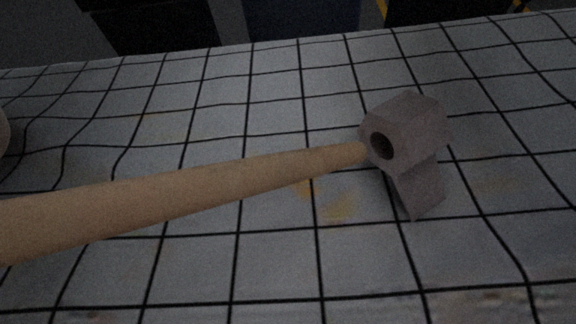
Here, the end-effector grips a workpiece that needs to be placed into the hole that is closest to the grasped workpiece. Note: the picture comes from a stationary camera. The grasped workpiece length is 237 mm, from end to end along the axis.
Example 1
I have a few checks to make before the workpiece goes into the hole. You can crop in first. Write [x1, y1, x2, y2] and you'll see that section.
[330, 90, 440, 200]
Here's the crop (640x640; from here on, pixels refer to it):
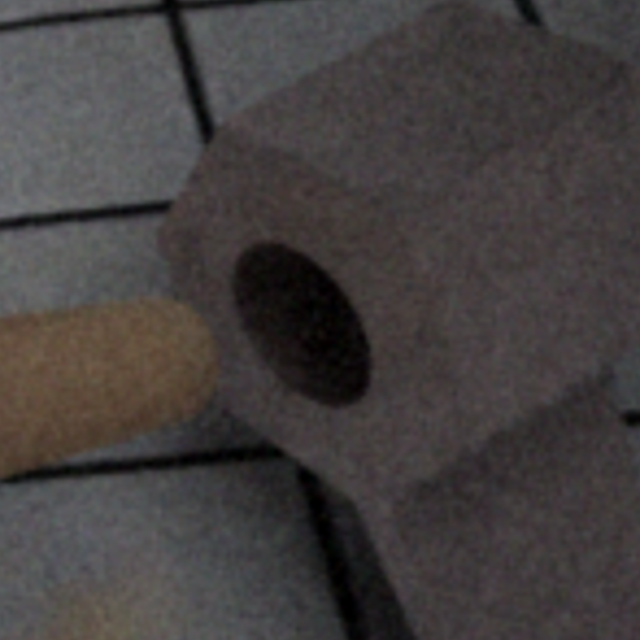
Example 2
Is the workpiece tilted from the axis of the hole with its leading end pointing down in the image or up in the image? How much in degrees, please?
10.6 deg down
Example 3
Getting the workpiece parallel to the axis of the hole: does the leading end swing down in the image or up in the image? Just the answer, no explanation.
Up
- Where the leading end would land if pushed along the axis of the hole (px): (294, 286)
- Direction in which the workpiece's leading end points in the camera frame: [0.79, -0.16, 0.60]
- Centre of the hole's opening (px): (298, 326)
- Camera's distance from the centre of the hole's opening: 14.4 cm
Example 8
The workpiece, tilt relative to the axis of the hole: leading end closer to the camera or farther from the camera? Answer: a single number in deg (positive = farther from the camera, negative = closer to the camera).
+26.5
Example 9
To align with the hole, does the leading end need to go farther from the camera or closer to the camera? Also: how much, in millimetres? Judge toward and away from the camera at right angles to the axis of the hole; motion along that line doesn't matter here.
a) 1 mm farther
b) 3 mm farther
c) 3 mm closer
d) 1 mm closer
b
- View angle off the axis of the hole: 57.7 deg
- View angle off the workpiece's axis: 37.3 deg
